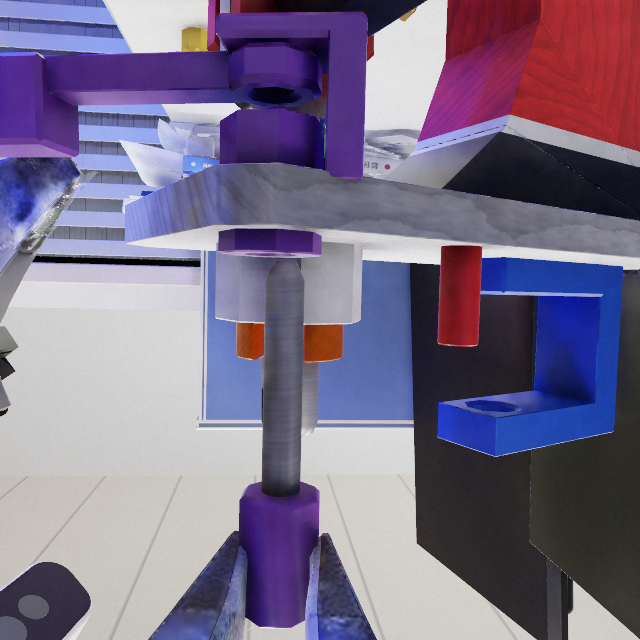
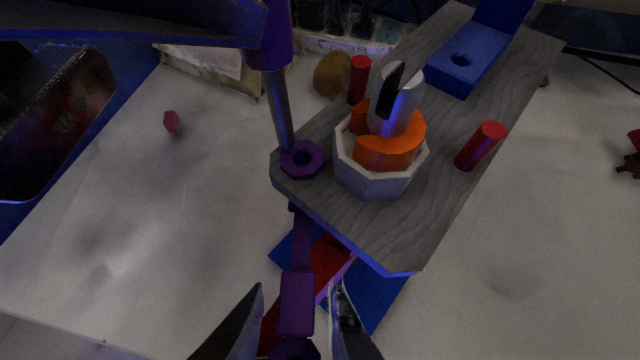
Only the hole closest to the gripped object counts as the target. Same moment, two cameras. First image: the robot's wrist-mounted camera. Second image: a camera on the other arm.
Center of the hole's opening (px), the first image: (270, 254)
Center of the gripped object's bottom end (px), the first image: (285, 260)
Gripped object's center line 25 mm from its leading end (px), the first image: (282, 400)
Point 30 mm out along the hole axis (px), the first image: (267, 411)
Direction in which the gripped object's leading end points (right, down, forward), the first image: [0.02, -1.00, -0.04]
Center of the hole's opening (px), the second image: (301, 156)
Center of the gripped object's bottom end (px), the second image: (287, 146)
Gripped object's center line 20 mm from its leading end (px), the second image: (280, 112)
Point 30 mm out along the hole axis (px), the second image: (296, 102)
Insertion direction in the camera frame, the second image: [0.00, 0.50, 0.87]
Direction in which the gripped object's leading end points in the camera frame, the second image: [0.02, 0.50, 0.86]
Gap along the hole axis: 1 mm
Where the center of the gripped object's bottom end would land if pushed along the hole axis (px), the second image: (288, 148)
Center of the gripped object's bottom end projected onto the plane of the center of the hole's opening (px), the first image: (285, 253)

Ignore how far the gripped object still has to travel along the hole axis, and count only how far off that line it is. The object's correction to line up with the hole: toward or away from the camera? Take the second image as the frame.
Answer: Toward

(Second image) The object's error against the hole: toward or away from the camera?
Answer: Away

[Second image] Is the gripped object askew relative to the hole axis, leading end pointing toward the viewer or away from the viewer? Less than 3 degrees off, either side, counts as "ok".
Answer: ok

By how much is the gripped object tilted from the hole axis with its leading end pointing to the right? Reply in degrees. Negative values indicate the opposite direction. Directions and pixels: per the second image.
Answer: +1

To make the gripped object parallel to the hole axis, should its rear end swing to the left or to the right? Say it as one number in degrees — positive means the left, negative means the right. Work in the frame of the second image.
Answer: -1

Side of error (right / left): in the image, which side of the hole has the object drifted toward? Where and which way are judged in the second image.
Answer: Left

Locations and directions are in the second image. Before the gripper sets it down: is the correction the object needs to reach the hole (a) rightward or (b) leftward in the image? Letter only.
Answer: a
